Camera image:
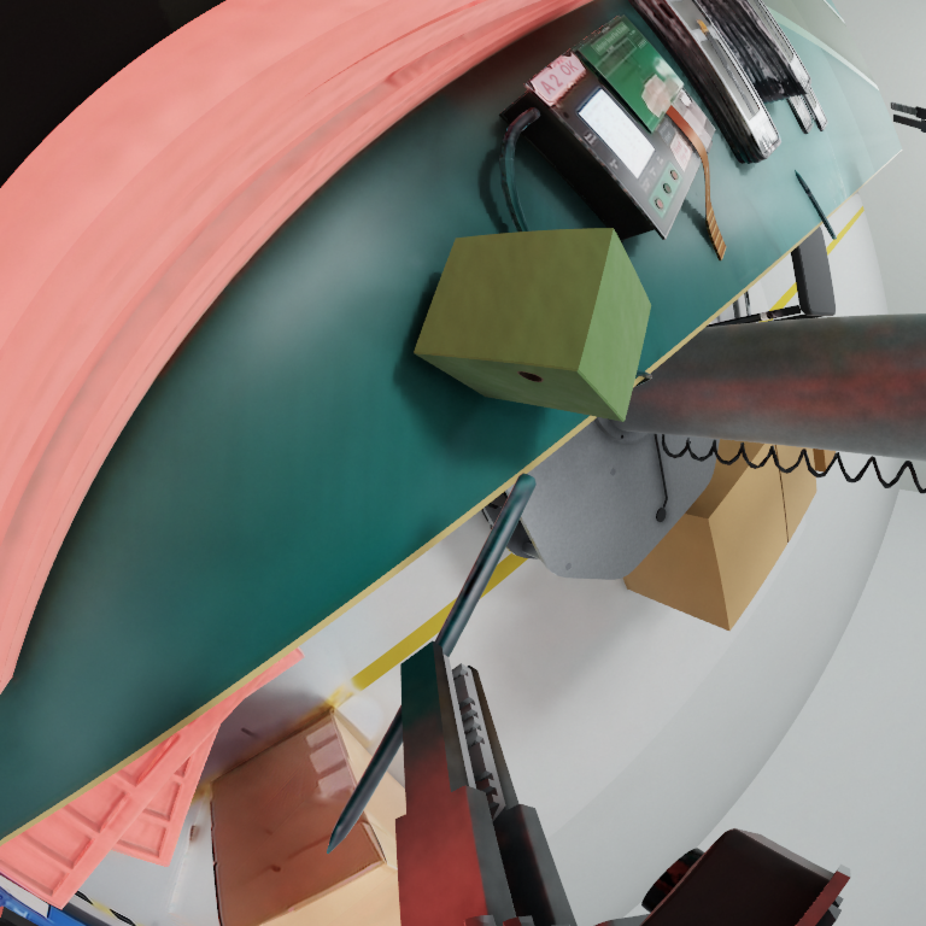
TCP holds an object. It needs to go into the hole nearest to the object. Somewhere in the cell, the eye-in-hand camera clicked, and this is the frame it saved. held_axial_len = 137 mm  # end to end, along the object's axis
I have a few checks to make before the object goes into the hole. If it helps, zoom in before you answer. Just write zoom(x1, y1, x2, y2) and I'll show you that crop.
zoom(370, 350, 650, 630)
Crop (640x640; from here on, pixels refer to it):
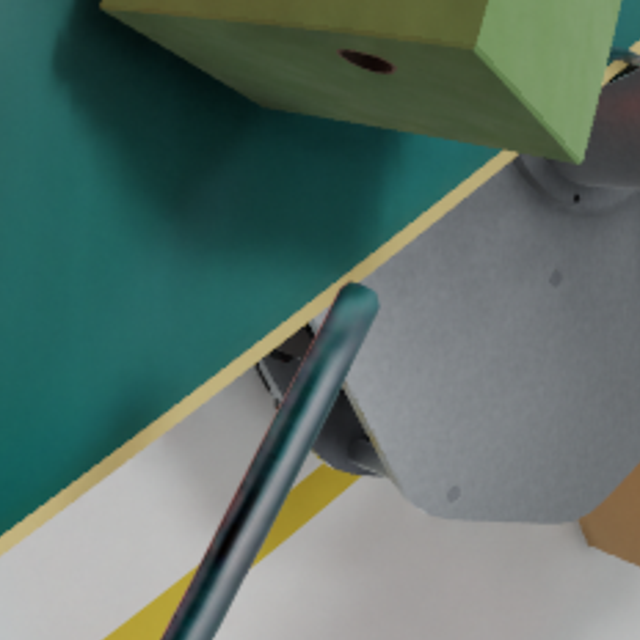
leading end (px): (364, 288)
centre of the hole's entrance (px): (366, 61)
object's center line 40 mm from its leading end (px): (217, 584)
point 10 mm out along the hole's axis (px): (344, 134)
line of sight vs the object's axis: 78°
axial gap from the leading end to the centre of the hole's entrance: 2.80 cm
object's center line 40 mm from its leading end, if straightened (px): (265, 594)
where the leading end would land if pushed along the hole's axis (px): (428, 75)
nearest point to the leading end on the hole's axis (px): (302, 270)

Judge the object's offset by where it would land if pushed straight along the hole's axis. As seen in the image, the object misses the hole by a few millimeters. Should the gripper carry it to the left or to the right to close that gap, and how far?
To the left, 8.1 mm

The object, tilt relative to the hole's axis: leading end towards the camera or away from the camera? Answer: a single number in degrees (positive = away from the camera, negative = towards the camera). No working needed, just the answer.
8

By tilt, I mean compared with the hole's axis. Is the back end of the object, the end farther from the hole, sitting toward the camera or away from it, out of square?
Toward the camera

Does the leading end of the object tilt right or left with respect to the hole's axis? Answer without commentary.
right

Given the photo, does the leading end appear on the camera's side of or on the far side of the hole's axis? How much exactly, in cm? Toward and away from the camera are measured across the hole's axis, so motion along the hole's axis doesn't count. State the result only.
camera's side, 0.22 cm

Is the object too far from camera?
No
